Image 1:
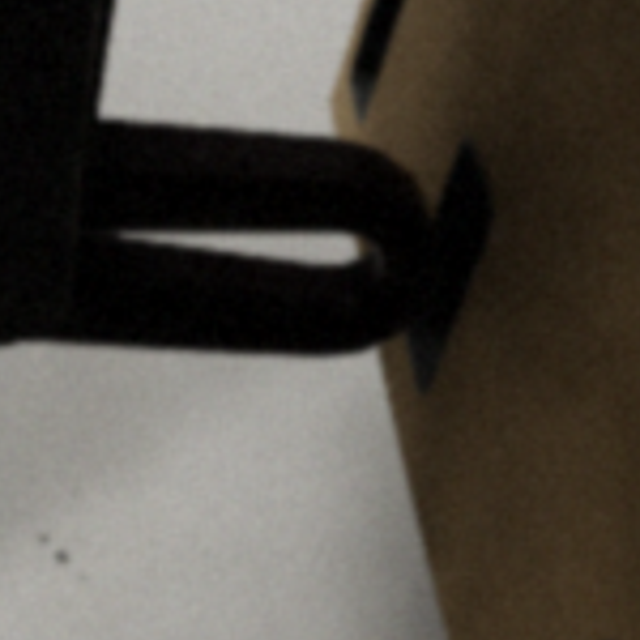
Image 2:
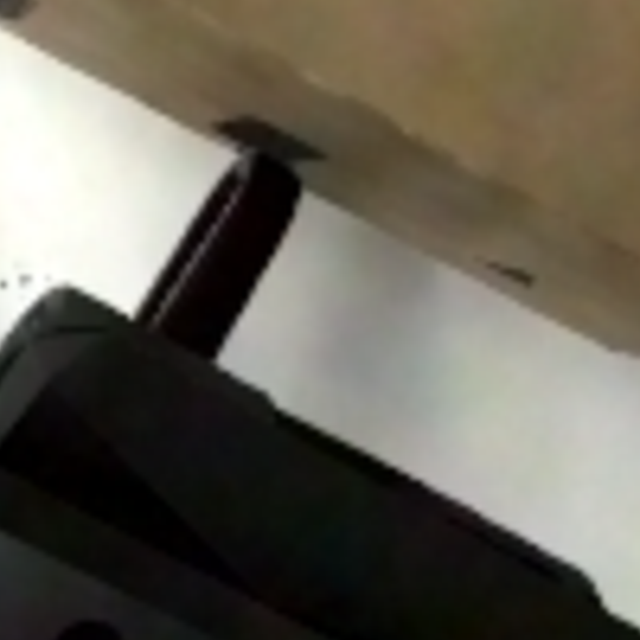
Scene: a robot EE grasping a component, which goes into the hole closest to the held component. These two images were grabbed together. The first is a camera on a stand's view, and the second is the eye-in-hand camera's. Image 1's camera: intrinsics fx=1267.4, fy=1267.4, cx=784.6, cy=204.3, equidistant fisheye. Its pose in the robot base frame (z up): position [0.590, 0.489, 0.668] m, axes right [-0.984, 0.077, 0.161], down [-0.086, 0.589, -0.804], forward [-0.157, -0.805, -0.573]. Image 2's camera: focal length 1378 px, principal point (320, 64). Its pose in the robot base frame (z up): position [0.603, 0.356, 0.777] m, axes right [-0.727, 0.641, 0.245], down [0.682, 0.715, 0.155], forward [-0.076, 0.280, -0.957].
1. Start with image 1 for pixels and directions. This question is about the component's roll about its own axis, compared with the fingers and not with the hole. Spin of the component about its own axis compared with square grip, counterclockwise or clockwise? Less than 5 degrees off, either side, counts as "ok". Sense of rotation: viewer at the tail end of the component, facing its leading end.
ok

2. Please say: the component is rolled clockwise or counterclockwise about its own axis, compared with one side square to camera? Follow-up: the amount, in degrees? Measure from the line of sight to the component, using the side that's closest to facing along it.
clockwise, 36 degrees

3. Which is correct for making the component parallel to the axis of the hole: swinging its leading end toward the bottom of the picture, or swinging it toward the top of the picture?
down

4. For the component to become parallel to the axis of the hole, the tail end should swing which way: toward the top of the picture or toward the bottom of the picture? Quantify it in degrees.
up, 4 degrees

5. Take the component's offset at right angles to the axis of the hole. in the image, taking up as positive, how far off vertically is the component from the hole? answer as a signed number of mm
+0.8 mm

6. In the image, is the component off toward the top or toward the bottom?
Top

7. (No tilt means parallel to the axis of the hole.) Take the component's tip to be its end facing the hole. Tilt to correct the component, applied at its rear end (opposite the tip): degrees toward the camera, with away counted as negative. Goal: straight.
8°

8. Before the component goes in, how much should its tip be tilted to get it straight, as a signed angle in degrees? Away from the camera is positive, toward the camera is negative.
+8°

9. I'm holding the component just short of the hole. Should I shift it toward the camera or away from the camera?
I should shift it away from the camera.

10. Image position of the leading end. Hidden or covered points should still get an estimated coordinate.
(433, 256)

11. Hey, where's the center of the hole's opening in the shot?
(443, 267)

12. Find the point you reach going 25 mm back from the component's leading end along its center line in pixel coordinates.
(116, 235)

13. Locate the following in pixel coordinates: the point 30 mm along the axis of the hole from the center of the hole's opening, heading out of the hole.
(74, 214)

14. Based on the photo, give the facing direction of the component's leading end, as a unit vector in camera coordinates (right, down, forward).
[0.90, 0.07, 0.43]

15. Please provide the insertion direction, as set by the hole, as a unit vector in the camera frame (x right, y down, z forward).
[0.82, 0.15, 0.55]

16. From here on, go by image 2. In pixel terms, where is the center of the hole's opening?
(266, 141)

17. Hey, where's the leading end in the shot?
(277, 159)

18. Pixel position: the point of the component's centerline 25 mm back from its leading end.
(178, 328)

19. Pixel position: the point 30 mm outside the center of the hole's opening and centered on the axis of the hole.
(168, 354)

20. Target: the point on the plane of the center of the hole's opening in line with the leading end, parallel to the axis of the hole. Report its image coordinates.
(283, 146)

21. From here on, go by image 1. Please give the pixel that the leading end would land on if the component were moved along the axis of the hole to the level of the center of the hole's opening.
(456, 259)
